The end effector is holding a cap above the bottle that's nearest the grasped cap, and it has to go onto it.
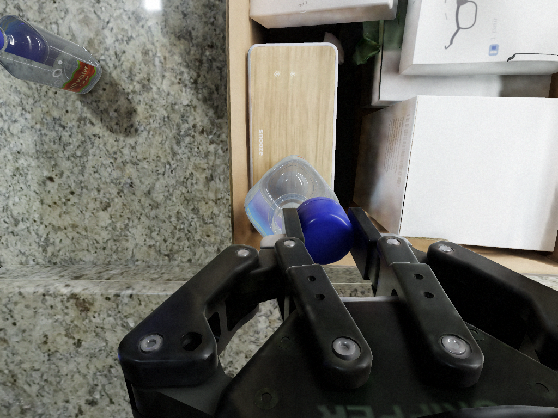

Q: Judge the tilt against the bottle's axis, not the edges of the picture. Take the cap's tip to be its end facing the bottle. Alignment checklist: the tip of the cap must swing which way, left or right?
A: right
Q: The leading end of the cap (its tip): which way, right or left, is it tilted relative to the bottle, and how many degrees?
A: Left, 5°
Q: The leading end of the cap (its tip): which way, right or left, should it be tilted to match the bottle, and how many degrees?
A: Right, 5°
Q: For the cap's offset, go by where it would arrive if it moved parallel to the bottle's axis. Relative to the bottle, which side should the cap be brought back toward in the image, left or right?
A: Left
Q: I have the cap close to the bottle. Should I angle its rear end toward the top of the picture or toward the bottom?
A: Top
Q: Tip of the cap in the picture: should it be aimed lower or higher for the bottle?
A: lower
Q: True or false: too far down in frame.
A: False
